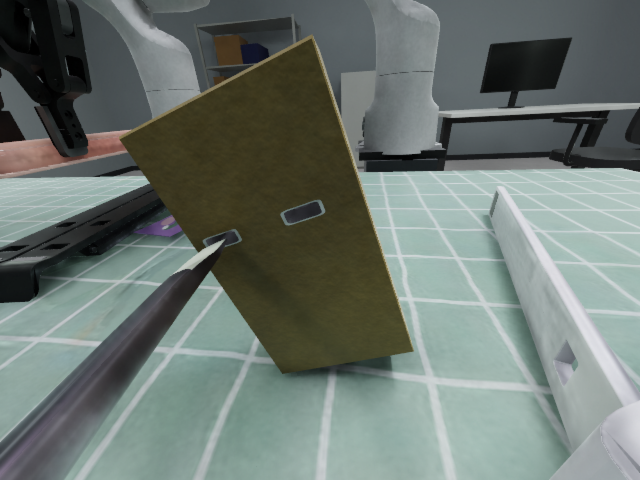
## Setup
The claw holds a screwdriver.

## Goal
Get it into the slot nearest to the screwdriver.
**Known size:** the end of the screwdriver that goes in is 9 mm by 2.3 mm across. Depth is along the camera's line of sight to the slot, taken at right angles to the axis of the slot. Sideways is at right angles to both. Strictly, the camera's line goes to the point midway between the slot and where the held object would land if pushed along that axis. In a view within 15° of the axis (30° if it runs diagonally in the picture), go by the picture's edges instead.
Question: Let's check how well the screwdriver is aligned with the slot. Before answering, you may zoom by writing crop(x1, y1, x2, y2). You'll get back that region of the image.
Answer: crop(130, 210, 260, 340)
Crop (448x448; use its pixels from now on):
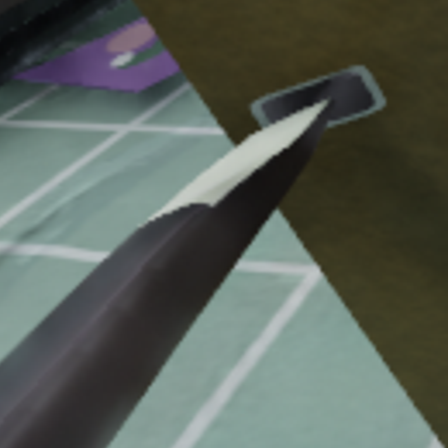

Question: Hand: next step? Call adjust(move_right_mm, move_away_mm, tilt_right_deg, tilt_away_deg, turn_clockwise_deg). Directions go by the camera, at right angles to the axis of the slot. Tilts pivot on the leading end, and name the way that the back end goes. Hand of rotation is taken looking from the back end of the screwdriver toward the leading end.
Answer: adjust(0.6, -1.1, -1, 18, 2)

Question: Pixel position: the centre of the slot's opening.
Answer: (317, 105)

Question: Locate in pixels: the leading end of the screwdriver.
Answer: (293, 120)

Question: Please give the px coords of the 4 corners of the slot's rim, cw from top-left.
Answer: (256, 103), (356, 68), (378, 106), (280, 139)

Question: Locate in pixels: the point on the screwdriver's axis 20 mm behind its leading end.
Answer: (219, 208)

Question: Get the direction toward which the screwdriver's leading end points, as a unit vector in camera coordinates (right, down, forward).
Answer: [-0.15, -0.27, 0.95]

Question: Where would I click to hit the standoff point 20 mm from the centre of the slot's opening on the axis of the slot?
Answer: (194, 239)

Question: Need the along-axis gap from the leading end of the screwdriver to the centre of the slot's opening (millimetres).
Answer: 2

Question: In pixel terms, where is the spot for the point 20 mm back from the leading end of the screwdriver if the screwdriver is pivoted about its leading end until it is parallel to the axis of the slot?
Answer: (159, 263)

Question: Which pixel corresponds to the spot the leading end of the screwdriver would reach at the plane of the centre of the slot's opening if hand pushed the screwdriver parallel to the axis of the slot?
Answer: (305, 108)
